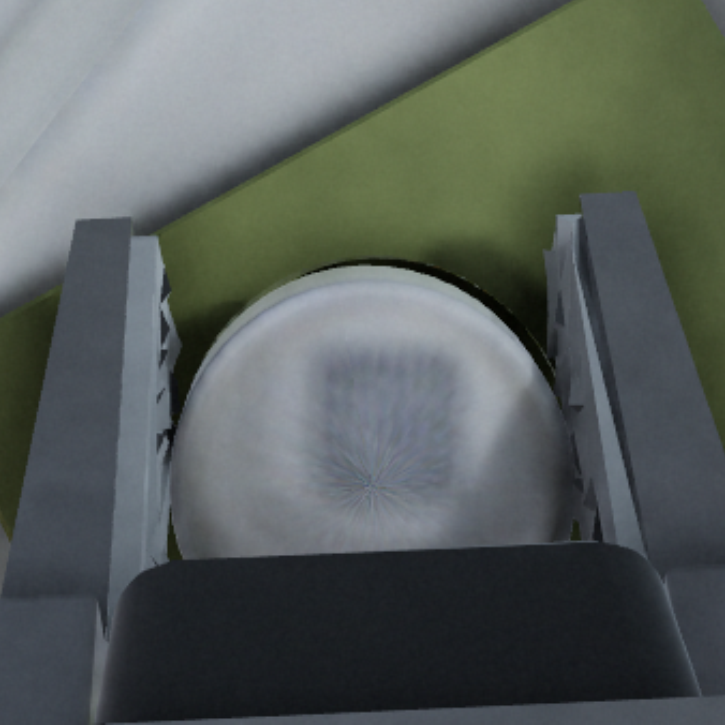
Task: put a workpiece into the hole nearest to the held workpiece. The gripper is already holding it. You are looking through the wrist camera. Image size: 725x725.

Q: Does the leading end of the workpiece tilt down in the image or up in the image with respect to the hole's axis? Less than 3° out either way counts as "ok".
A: up
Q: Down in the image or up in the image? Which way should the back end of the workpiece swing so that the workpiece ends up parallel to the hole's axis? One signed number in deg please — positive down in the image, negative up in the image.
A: -4.9
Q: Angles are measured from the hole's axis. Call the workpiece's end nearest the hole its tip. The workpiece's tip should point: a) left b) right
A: b
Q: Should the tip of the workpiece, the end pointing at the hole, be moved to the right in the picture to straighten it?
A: Yes
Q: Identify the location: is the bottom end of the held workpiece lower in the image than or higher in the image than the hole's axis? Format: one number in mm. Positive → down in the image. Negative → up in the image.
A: -0.3
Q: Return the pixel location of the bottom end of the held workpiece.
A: (368, 458)
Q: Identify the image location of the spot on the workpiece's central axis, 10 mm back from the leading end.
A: (371, 478)
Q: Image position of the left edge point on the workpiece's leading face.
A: (177, 458)
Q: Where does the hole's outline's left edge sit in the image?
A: (178, 454)
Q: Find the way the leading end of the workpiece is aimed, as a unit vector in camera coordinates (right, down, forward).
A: [0.03, 0.11, 0.99]
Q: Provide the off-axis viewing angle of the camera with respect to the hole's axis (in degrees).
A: 4.5°
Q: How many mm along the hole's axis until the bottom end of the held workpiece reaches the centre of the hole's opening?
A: Can't tell exactly from nearly end-on: probably 0 to 15 mm. A look from the side would settle it.
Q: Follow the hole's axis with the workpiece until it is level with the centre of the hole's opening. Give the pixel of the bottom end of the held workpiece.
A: (373, 452)
